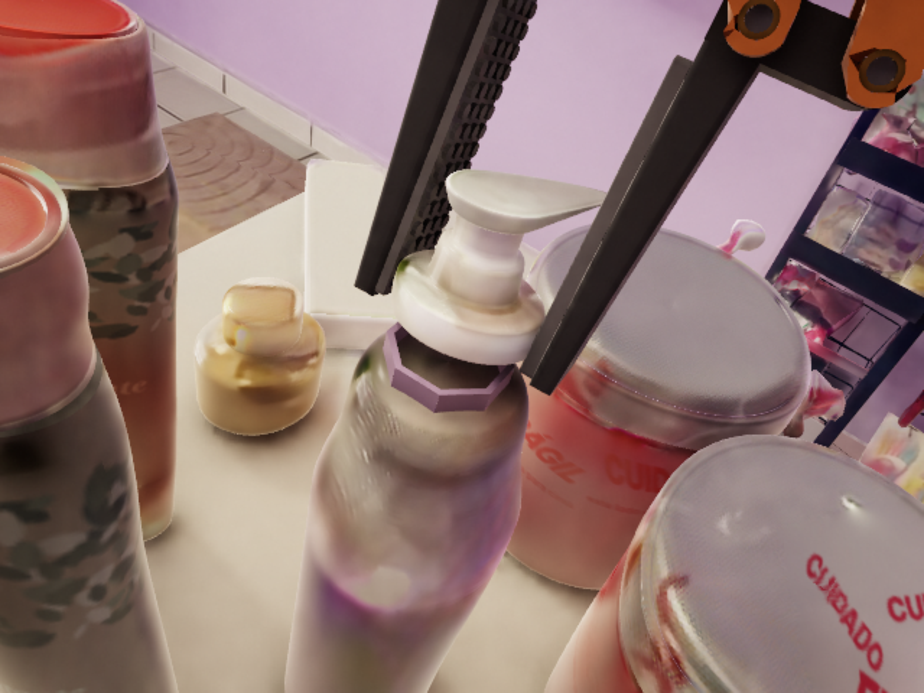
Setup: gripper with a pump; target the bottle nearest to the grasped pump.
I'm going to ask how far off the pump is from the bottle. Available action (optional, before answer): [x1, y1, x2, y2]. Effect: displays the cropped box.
[280, 170, 600, 490]
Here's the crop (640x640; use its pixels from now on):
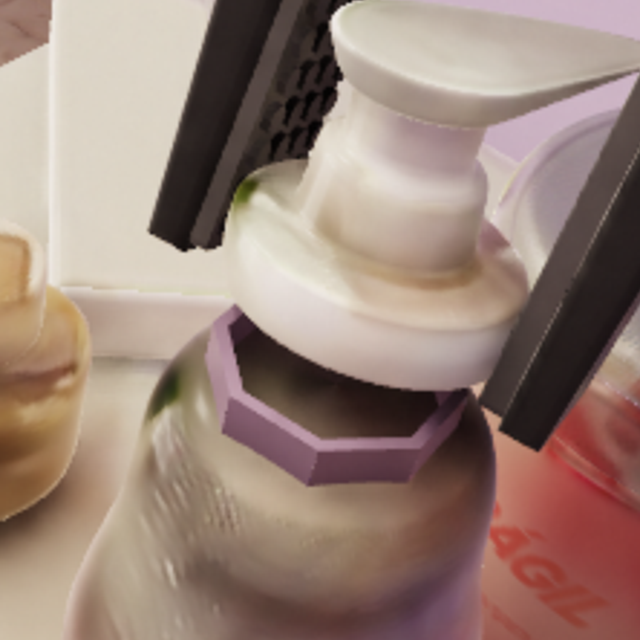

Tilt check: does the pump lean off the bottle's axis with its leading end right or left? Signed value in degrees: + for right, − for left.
-3

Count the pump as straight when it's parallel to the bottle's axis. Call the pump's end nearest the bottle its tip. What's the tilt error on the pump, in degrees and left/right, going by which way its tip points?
3° left

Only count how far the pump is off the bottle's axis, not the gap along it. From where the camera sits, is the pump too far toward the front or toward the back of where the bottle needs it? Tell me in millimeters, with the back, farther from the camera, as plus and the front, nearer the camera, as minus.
+5 mm

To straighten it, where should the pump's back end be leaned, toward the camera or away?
It should be leaned toward the camera.

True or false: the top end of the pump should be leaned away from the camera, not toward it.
False
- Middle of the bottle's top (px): [342, 357]
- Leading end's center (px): [368, 302]
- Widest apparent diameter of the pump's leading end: 308 px
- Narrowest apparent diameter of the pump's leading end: 148 px
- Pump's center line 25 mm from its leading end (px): [446, 76]
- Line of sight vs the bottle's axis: 48 degrees
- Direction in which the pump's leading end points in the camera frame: [-0.29, 0.81, 0.50]
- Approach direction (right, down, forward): [-0.21, 0.72, 0.66]
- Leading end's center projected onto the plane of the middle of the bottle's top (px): [361, 327]
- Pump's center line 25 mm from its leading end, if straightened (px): [427, 94]
